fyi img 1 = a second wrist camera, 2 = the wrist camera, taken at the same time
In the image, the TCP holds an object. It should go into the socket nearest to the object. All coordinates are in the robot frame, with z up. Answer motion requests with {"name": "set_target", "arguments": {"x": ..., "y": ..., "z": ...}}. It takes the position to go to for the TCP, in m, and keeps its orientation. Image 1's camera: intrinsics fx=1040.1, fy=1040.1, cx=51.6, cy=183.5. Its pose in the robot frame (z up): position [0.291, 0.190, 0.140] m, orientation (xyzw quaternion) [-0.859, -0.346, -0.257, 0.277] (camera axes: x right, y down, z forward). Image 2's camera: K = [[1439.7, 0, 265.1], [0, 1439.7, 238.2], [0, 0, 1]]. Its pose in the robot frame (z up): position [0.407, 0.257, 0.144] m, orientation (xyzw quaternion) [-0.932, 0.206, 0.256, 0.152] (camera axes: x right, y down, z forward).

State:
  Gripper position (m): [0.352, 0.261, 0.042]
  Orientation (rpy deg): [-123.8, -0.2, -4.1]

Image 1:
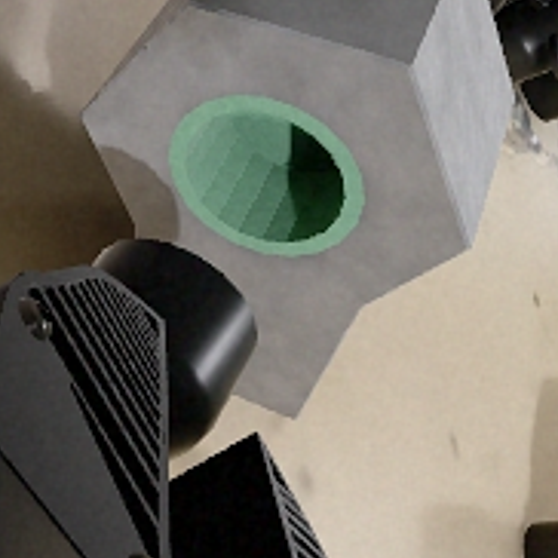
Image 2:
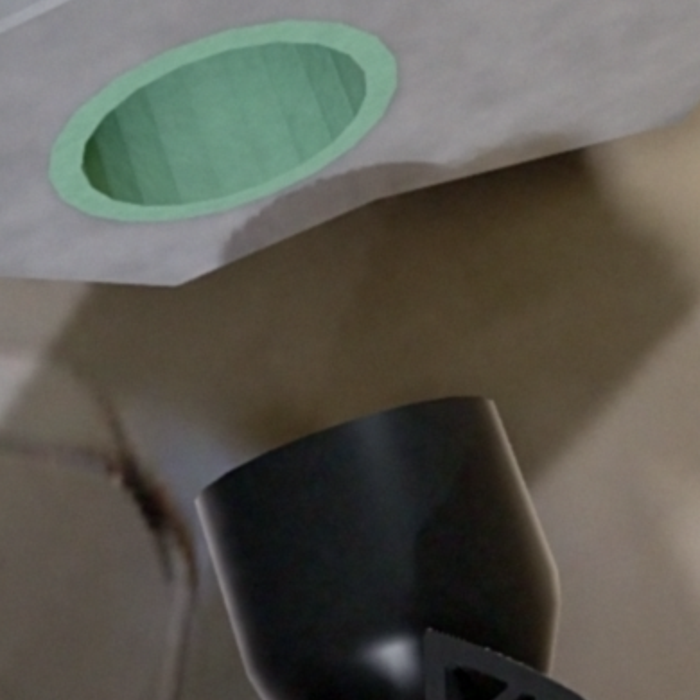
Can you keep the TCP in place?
{"name": "set_target", "arguments": {"x": 0.352, "y": 0.261, "z": 0.042}}

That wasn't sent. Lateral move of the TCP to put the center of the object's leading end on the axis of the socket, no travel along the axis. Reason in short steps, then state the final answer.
Now at [0.352, 0.261, 0.042]
Move by [0.001, 0.000, 0.003]
x: 0.352 + 0.001 = 0.353
y: 0.261 + 0.000 = 0.261
z: 0.042 + 0.003 = 0.045
Answer: {"name": "set_target", "arguments": {"x": 0.353, "y": 0.261, "z": 0.045}}

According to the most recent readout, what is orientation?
[-123.8, -0.2, -4.1]
